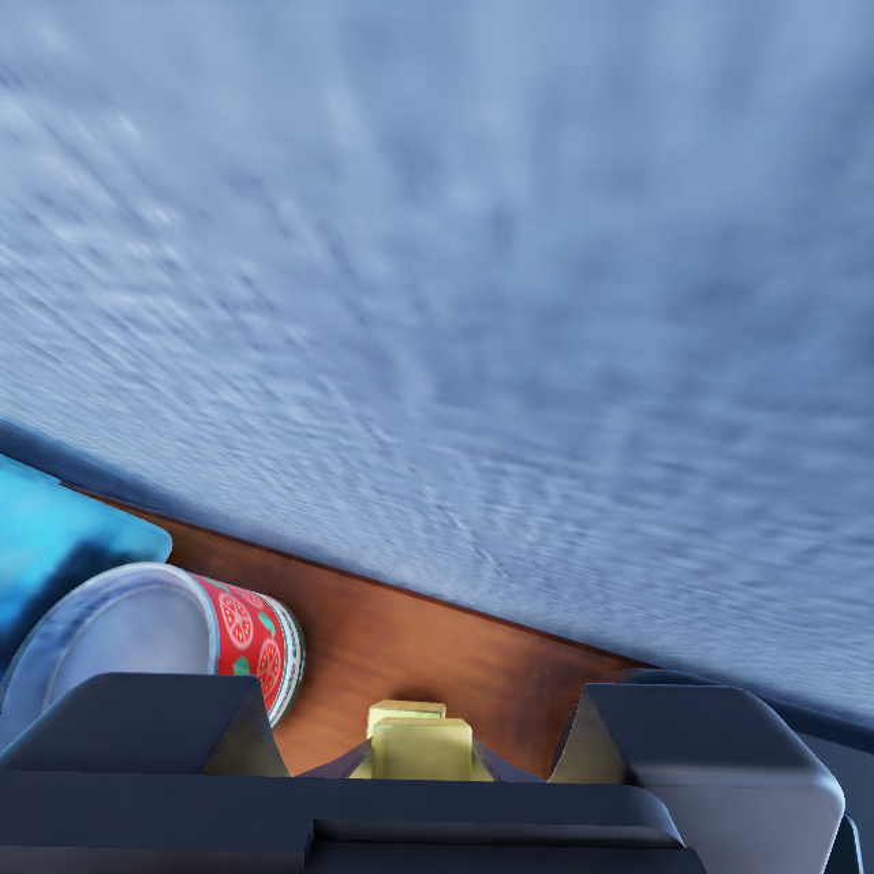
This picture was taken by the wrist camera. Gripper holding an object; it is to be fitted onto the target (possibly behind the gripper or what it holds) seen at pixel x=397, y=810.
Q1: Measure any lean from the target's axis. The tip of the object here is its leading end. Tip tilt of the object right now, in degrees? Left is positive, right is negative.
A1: +5°
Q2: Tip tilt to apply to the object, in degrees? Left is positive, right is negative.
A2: -5°
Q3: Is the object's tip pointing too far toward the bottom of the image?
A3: Yes
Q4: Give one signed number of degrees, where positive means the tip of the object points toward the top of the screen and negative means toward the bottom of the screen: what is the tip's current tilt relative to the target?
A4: -3
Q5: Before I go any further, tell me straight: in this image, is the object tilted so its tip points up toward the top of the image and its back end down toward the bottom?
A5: No
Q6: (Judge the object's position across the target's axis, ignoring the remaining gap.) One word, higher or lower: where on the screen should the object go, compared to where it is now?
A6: lower
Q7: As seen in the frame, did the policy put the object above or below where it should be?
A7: Above
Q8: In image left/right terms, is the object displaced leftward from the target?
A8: No
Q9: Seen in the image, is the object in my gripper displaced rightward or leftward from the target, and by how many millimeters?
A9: Rightward, 10 mm
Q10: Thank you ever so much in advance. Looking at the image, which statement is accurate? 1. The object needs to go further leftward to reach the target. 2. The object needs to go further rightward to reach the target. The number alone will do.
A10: 1
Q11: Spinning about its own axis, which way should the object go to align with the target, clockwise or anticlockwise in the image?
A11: It should go clockwise.
